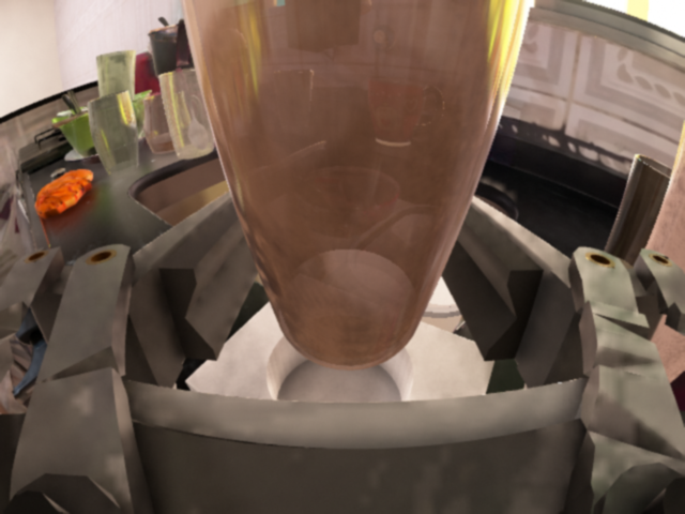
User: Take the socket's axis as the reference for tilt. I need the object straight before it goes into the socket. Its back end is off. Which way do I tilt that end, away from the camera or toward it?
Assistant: Away from the camera.
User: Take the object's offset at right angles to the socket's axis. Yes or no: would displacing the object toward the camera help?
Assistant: Yes
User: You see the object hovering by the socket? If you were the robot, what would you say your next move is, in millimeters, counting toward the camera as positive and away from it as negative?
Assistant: +13 mm
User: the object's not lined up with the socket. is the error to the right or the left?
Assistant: to the right
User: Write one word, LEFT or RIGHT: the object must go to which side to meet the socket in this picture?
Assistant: LEFT
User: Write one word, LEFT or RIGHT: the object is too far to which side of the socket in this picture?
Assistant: RIGHT
